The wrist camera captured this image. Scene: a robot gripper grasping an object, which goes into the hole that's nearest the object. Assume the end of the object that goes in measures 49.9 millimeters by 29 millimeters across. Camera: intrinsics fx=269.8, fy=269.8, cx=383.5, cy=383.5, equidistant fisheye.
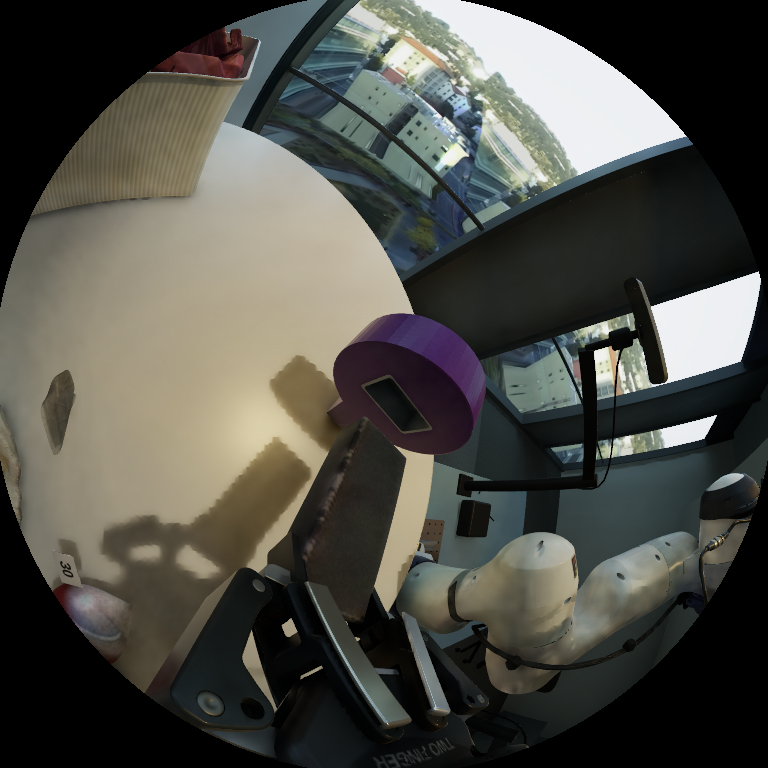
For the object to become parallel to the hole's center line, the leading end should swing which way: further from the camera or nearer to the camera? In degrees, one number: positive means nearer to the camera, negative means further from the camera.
+18
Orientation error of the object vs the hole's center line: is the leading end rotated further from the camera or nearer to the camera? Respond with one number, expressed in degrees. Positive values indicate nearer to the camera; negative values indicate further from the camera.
-18
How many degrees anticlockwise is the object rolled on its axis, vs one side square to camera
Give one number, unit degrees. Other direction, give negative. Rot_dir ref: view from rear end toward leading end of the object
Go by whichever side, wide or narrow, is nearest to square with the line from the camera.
-33
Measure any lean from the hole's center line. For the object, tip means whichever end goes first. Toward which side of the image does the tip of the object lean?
Left
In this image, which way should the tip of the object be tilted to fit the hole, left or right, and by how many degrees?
Right, 9 degrees
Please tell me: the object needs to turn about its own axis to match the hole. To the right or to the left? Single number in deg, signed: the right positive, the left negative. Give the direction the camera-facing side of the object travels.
+3
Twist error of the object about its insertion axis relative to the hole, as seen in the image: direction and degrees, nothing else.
counterclockwise 3°
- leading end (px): (374, 443)
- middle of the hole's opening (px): (397, 407)
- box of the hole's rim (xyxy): [363, 377, 431, 431]
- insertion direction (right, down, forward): [0.47, -0.65, 0.60]
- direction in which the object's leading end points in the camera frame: [0.23, -0.53, 0.81]
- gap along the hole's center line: 36.8 mm
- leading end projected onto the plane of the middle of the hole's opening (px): (396, 409)
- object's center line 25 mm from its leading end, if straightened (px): (357, 469)
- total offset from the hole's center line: 2.9 mm
